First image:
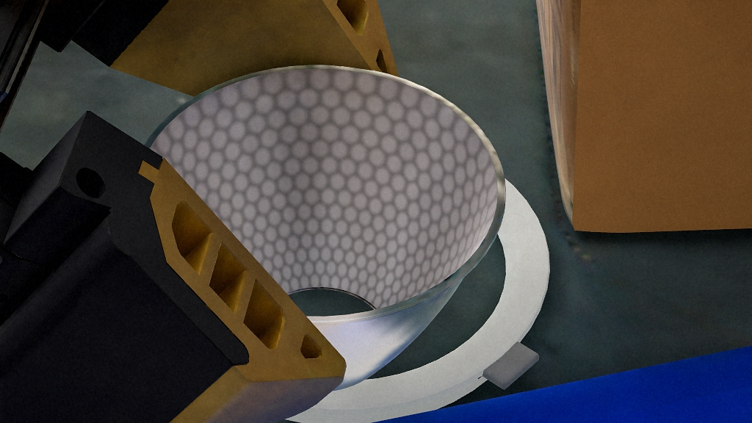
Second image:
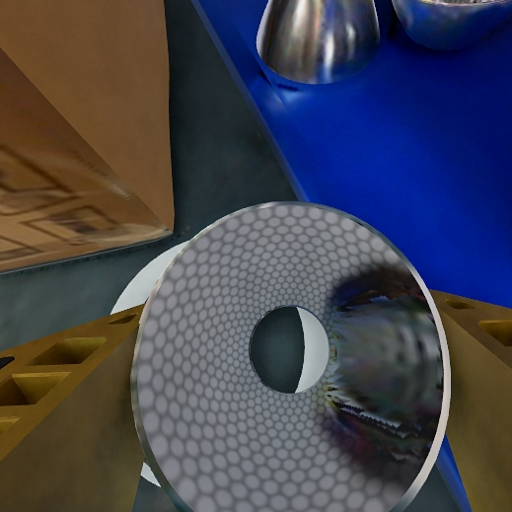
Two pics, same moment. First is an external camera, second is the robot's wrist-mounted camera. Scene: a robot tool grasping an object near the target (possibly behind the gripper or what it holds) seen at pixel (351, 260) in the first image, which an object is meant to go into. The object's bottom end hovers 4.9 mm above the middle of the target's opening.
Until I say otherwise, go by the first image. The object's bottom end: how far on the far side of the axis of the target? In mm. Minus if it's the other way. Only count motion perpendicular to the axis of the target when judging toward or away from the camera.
-27.8
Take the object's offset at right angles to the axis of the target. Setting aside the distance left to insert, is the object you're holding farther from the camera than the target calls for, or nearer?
Nearer
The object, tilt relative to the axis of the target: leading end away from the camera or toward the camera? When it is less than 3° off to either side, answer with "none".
none
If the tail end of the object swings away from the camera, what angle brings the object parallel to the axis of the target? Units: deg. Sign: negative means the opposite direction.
1
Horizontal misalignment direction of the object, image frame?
left
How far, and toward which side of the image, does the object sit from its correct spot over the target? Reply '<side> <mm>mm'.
left 8.4mm
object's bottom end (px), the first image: (319, 337)
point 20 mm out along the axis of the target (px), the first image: (347, 196)
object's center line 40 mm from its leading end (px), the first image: (318, 203)
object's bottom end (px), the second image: (289, 347)
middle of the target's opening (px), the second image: (214, 344)
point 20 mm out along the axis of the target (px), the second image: (201, 345)
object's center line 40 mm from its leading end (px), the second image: (289, 340)
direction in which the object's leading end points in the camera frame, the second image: [0.01, 0.47, 0.88]
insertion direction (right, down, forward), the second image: [0.01, 0.42, 0.91]
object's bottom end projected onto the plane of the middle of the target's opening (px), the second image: (289, 347)
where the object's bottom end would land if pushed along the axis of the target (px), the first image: (320, 352)
